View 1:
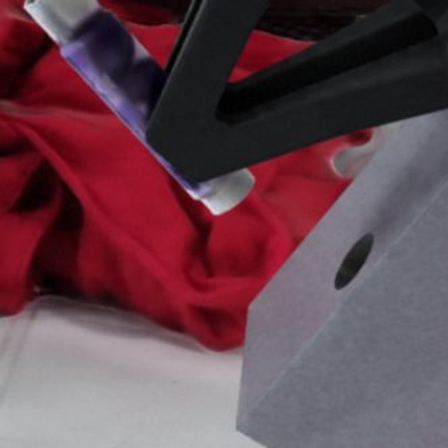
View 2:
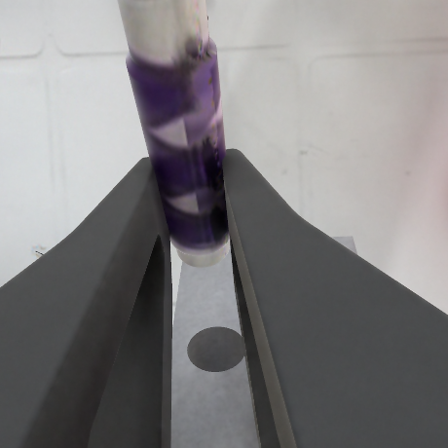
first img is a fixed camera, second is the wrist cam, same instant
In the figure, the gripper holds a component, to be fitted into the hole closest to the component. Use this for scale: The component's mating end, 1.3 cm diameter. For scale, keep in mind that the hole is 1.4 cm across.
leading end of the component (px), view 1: (234, 195)
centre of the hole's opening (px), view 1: (354, 261)
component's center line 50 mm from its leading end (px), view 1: (68, 13)
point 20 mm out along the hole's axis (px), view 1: (276, 211)
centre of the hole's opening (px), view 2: (216, 348)
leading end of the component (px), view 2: (203, 246)
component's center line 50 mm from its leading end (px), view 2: (165, 22)
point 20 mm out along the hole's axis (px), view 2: (209, 285)
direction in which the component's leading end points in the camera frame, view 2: [0.12, 0.61, 0.78]
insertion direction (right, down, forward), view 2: [0.10, 0.80, 0.59]
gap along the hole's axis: 0.029 m
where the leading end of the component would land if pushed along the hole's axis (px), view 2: (213, 341)
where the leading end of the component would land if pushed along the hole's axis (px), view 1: (348, 269)
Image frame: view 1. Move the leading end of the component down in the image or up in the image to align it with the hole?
up
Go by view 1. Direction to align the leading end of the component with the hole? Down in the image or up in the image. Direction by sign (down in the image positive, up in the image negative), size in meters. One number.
-0.002
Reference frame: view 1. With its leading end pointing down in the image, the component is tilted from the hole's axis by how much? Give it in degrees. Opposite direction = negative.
14
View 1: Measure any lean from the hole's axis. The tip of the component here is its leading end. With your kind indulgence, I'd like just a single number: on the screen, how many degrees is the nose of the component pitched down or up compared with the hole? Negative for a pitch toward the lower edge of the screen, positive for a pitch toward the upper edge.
-14°
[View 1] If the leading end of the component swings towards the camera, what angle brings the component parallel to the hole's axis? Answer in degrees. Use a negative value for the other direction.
7
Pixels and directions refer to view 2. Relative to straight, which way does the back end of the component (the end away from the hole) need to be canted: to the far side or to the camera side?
Far side
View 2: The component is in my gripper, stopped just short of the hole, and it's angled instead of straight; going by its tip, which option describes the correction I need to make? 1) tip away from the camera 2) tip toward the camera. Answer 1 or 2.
2
